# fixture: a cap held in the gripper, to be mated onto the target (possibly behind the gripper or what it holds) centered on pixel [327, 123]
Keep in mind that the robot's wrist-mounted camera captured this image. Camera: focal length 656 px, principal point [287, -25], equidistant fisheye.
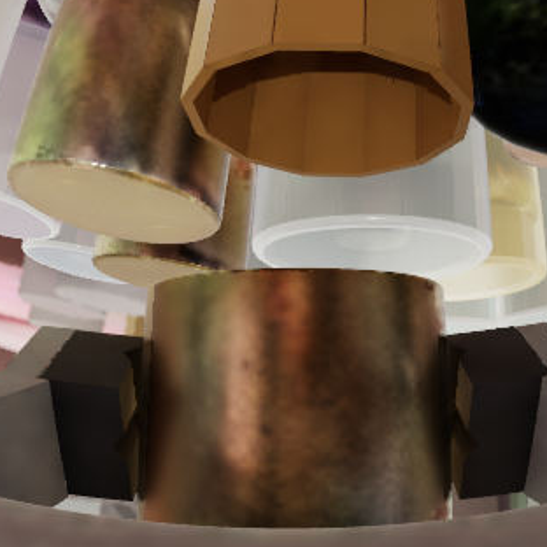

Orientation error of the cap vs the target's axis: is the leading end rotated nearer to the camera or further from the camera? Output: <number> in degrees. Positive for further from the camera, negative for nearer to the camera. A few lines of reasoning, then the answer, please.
If it were straight, the cap would be seen about 79° from end-on
It's seen about 80° from end-on
Its tail end leans 80 - 79 = 1° further from the camera, so its leading end points nearer to the camera
Final answer: -1

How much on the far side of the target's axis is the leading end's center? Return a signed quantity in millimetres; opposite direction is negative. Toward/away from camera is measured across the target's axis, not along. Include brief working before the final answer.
Leading end at [295, 298], target at [327, 123]
Gap along the axis ≈ 16.5 mm
Pushed straight on, it lands at [303, 189]
Its miss has a component of 66.2 px further from the camera
Scale that way ≈ 3.02 px/mm
Offset = 66.2 / 3.02 = 21.9 mm
Final answer: 21.9

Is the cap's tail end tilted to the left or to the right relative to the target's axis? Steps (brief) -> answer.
Leading end at [295, 298]
30 mm back along its center line: [295, 512]
If it were straight, that would be at [278, 512]
The difference has a component of 17.6 px to the right
At about 8.01 px/mm, that's 17.6 / 8.01 = 2.2 mm
Its tail end leans asin(2.2 / 30) = 4° that way, so its leading end points to the left
Final answer: Right
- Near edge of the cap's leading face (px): [295, 266]
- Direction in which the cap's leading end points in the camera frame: [0.00, -0.78, 0.62]
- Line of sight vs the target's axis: 63°
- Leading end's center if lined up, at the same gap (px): [319, 260]
